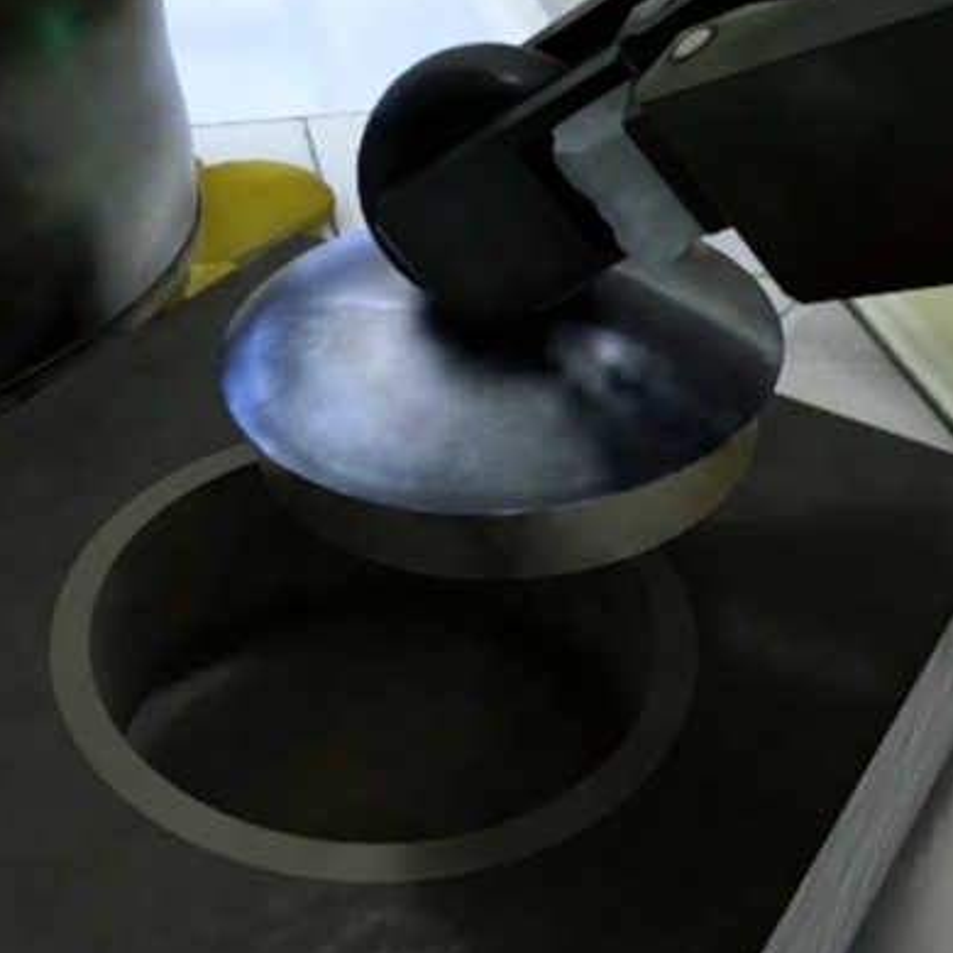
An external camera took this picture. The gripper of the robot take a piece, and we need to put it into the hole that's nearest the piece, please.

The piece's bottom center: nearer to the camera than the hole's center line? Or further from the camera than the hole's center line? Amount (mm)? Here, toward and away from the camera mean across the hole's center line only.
further, 17 mm
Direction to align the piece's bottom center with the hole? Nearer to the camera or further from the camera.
nearer
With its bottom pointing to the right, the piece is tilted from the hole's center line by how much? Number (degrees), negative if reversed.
5
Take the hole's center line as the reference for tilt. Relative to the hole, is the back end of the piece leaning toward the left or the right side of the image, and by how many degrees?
Toward the left side, 5 degrees
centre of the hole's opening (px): (370, 612)
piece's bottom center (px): (500, 412)
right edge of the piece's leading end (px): (753, 399)
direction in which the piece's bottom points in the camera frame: [0.12, 0.89, 0.44]
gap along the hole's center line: 21 mm
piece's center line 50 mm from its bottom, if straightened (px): (510, 77)
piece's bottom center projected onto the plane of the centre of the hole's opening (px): (496, 532)
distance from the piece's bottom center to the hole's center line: 25 mm
